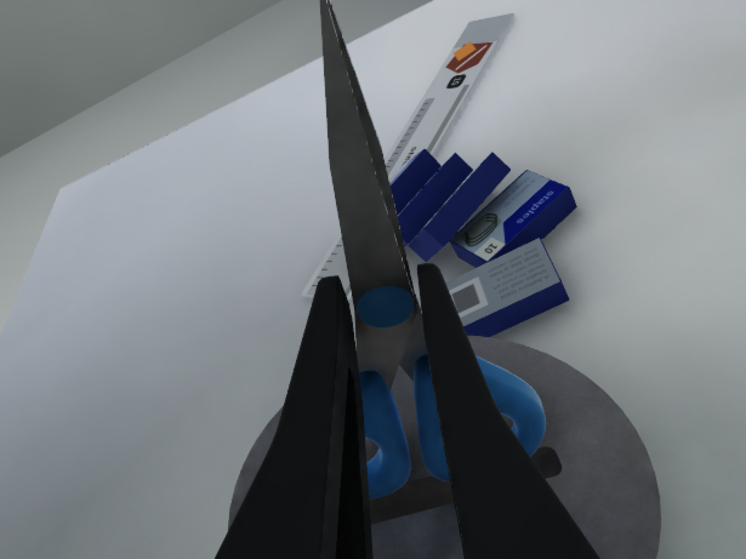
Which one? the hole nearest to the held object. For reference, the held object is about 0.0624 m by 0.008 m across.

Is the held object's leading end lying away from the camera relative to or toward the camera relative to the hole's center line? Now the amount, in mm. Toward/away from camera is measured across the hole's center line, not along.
Away, 3.1 mm
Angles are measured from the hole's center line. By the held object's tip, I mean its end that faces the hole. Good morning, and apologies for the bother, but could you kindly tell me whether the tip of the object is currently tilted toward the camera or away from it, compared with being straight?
Away
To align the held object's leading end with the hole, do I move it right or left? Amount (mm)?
Right, 4.0 mm
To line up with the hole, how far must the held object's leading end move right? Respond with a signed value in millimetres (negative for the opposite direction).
4.0
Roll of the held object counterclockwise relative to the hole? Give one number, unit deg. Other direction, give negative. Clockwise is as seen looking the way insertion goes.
-5.1
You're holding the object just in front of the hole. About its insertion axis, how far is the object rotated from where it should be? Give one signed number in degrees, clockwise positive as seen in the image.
+5.1°
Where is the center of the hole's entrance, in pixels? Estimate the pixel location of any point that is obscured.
[439, 489]
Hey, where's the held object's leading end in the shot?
[421, 479]
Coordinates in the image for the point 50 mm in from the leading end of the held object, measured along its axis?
[398, 371]
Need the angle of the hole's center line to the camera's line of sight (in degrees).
31.8°
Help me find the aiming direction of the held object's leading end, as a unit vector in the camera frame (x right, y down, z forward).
[0.08, 0.57, 0.81]
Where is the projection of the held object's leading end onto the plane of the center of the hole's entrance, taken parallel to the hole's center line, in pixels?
[422, 482]
